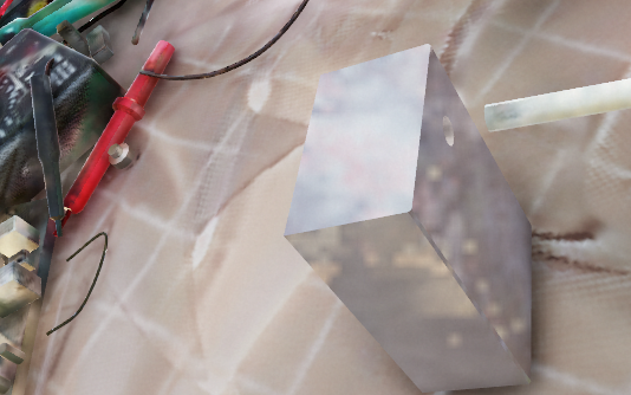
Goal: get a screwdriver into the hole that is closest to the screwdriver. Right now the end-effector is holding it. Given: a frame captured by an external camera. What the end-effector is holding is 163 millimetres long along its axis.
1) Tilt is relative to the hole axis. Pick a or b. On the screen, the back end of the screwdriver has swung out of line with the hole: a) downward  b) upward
a
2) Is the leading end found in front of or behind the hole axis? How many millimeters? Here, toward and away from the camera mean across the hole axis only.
0.0 mm
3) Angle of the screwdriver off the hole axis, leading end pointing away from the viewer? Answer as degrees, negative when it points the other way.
-5
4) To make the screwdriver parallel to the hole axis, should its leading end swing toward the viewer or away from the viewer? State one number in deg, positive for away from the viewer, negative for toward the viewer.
5
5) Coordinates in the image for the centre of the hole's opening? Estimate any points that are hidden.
[448, 130]
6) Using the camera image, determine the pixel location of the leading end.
[487, 118]
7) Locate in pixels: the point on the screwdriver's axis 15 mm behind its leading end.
[554, 105]
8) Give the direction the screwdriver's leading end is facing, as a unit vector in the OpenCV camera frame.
[-0.91, 0.18, 0.38]
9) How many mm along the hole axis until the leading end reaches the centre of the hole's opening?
9.6 mm
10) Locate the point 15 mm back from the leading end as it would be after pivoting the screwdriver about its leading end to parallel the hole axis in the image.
[552, 103]
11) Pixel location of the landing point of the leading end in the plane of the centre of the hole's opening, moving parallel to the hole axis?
[447, 128]
